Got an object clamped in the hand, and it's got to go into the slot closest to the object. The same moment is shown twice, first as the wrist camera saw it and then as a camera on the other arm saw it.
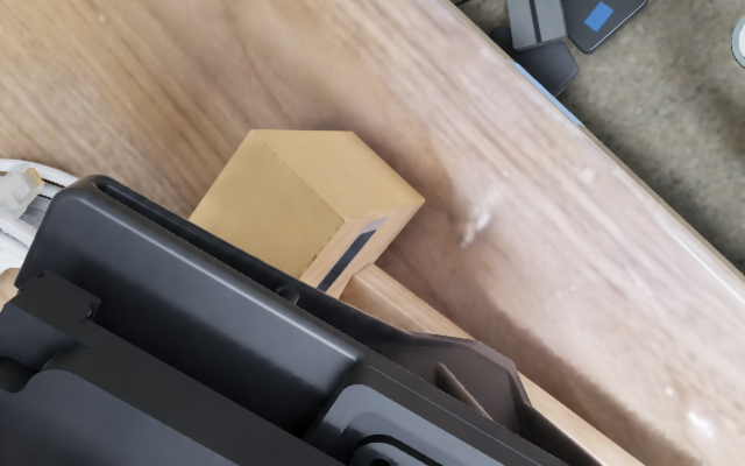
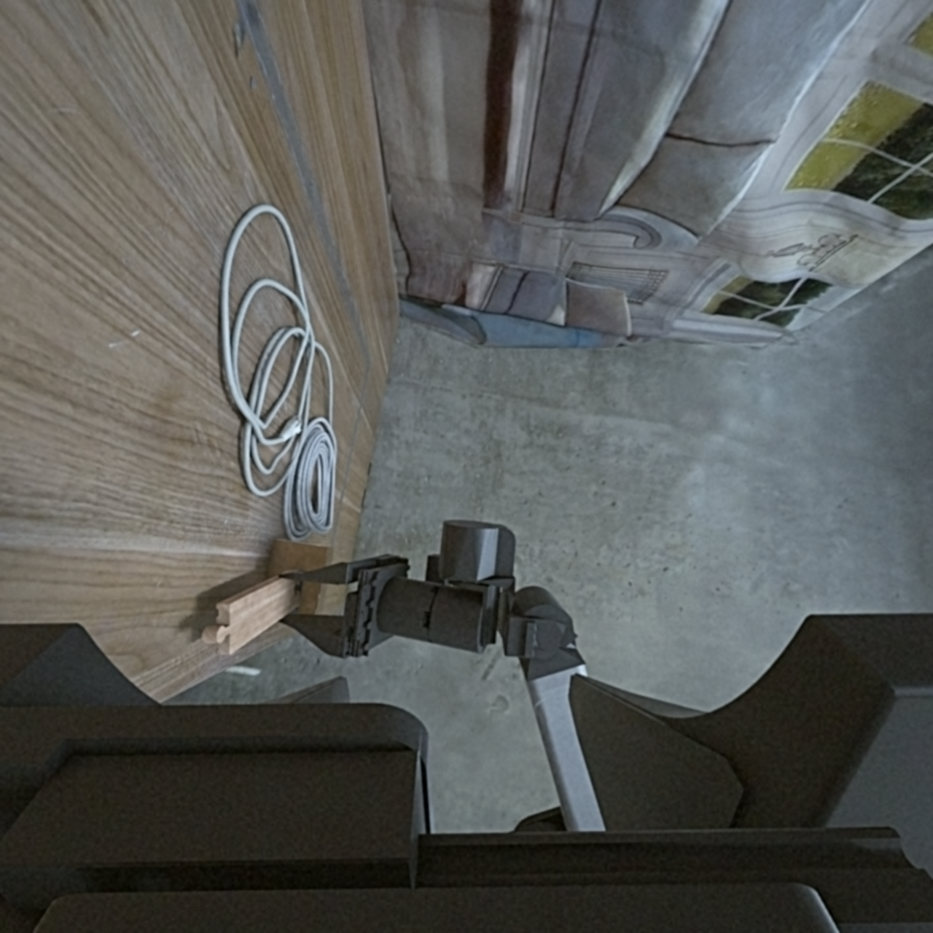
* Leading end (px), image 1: [332, 317]
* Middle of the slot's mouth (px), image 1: [327, 282]
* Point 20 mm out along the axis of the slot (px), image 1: [377, 332]
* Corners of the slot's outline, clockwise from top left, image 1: [360, 234], [377, 229], [298, 325], [277, 335]
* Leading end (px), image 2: [294, 587]
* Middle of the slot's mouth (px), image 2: [294, 592]
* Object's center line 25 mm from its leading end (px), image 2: [285, 592]
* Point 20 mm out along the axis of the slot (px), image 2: [289, 594]
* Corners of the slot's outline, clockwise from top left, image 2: [292, 573], [304, 575], [296, 611], [285, 610]
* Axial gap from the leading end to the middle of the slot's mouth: 7.7 mm
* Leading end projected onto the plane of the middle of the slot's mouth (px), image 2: [296, 586]
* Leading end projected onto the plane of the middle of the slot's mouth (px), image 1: [313, 298]
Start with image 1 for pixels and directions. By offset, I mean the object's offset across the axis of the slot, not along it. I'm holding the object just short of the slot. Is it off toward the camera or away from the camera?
It's off away from the camera.
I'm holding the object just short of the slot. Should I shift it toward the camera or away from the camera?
I should shift it toward the camera.
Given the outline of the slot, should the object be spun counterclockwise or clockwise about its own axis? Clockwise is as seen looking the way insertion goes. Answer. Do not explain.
Clockwise
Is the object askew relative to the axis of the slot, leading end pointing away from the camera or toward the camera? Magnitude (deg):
Away, 1°
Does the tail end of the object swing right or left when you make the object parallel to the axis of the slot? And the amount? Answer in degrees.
Left, 7°
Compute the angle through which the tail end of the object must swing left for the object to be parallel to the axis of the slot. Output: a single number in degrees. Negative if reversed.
7
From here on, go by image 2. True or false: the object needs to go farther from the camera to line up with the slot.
True
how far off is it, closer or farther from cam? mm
closer, 3.6 mm
